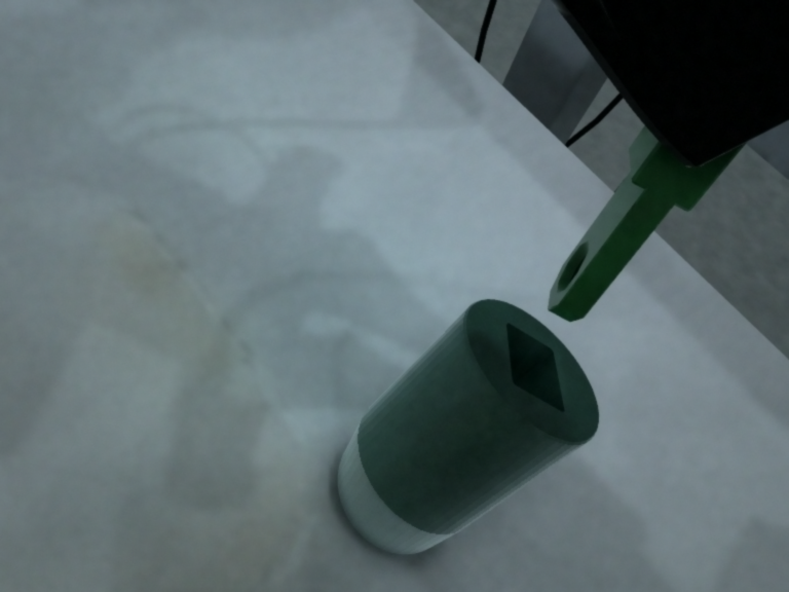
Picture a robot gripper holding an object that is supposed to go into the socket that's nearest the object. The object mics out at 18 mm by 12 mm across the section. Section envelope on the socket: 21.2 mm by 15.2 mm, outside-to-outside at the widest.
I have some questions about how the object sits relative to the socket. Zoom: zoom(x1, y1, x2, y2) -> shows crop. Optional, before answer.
zoom(350, 90, 700, 440)
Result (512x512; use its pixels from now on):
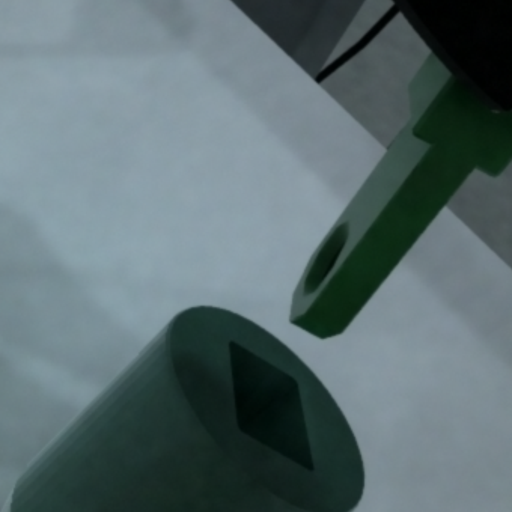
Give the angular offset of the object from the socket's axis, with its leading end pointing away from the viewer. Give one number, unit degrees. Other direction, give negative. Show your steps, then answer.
If it were straight, the object would be seen about 67° from end-on
It's seen about 61° from end-on
Its tail end leans 67 - 61 = 6° toward the viewer, so its leading end points away from the viewer
Answer: 6
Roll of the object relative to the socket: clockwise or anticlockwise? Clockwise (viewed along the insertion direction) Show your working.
Across its leading end, its midline runs from (290, 307) to (324, 326)
Matched to the socket, that would run from (290, 310) to (324, 323)
So it's rolled about 13° clockwise
Answer: Clockwise
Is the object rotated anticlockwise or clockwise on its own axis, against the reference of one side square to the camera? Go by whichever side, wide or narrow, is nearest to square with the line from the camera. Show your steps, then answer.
Across its leading end, its midline runs from (290, 307) to (324, 326)
Square to the camera, that would run from (291, 305) to (324, 328)
So it's rolled about 15° anticlockwise
Answer: Anticlockwise
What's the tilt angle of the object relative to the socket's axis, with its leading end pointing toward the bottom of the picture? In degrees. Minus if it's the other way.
9
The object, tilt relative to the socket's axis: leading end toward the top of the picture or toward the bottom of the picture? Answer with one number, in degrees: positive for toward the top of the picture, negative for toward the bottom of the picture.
-9
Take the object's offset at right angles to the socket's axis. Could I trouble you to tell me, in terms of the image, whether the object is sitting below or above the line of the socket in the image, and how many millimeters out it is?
Above, 6.1 mm
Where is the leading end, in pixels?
(307, 316)
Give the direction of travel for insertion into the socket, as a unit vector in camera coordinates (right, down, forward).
[-0.55, 0.64, 0.54]
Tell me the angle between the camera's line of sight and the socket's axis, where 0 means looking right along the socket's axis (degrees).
62
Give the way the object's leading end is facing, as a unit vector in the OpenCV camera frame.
[-0.38, 0.72, 0.59]
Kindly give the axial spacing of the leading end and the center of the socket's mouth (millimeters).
14.7
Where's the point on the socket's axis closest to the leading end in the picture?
(335, 346)
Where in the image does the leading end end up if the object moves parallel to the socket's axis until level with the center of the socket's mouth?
(243, 373)
